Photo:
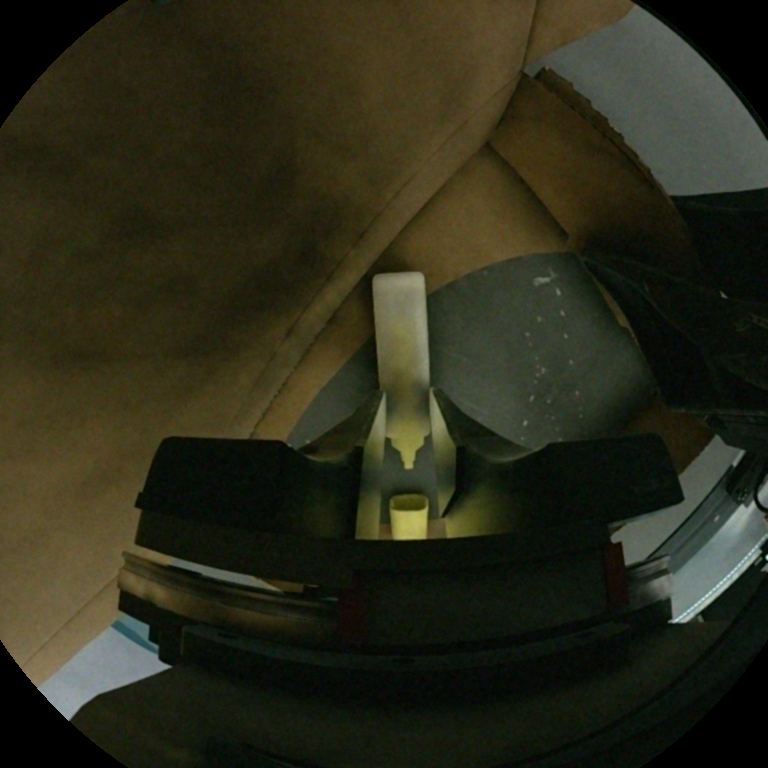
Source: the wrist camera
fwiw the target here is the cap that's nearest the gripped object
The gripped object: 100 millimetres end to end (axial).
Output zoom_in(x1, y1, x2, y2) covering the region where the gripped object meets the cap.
zoom_in(300, 370, 490, 560)
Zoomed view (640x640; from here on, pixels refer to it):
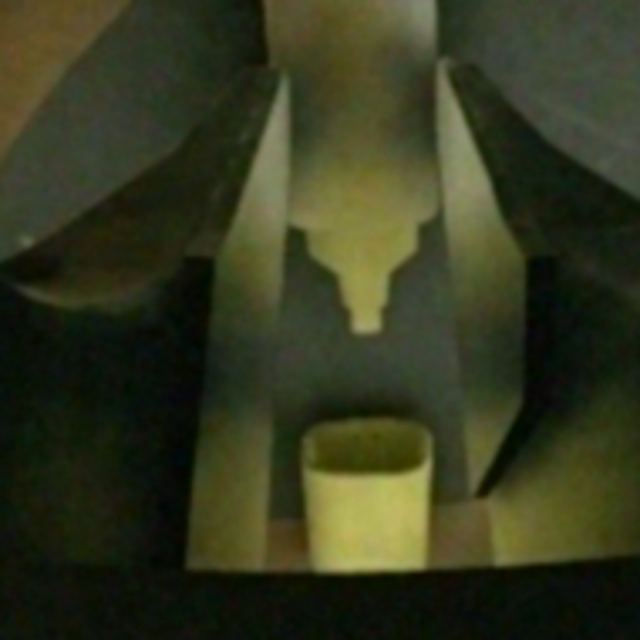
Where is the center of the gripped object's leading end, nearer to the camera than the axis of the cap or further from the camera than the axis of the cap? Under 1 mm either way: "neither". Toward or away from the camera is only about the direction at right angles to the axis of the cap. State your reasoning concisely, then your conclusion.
Leading end at (366, 329), cap at (366, 446)
Gap along the axis ≈ 35.2 mm
Pushed straight in, it lands at (369, 480)
Its miss has a component of 34.2 px nearer to the camera
Scale that way ≈ 3.8 px/mm
Offset = 34.2 / 3.8 = 9.0 mm
Answer: Nearer
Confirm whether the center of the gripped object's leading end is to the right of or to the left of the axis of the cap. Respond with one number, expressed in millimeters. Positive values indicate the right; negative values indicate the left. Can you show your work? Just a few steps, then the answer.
Leading end at (366, 329), cap at (366, 446)
Gap along the axis ≈ 35.2 mm
Pushed straight in, it lands at (369, 480)
Its miss has a component of 2.7 px to the right
Scale that way ≈ 5.49 px/mm
Offset = 2.7 / 5.49 = 0.5 mm
Answer: 0.5
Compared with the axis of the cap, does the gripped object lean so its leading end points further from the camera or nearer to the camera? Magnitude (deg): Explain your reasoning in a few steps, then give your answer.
If it were straight, the gripped object would be seen about 52° from end-on
It's seen about 55° from end-on
Its tail end leans 55 - 52 = 3° further from the camera, so its leading end points nearer to the camera
Answer: Nearer, 3°
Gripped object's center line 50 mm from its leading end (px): (352, 33)
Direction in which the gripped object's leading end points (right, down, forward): [0.07, 0.94, 0.33]
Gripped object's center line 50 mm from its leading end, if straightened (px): (356, 41)
